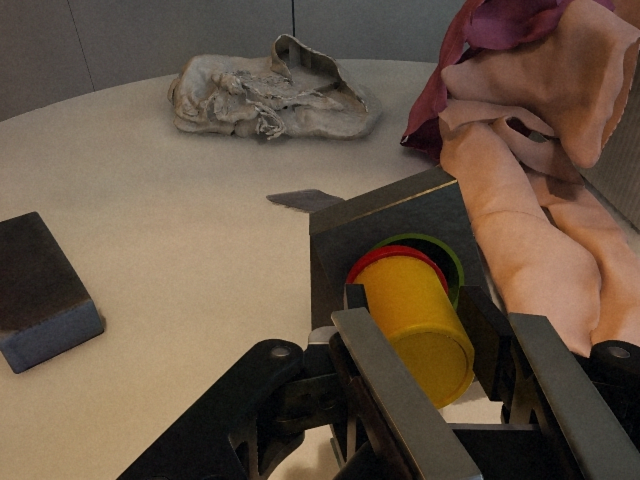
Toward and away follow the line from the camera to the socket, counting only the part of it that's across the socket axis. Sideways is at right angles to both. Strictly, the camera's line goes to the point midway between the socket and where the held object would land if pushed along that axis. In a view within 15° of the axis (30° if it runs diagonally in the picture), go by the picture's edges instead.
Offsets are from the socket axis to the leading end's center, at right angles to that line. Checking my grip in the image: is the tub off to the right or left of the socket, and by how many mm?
Left, 6.8 mm
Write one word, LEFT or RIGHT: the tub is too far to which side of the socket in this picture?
LEFT
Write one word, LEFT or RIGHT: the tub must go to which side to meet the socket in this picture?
RIGHT
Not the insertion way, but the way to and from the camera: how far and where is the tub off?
3.1 mm too close to the camera
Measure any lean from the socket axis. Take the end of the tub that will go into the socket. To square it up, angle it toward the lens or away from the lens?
Away from the lens
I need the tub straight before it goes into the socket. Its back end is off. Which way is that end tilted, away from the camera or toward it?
Away from the camera.
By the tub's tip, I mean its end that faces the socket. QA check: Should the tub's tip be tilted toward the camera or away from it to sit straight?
The tip should be tilted 3.6° away from the camera.
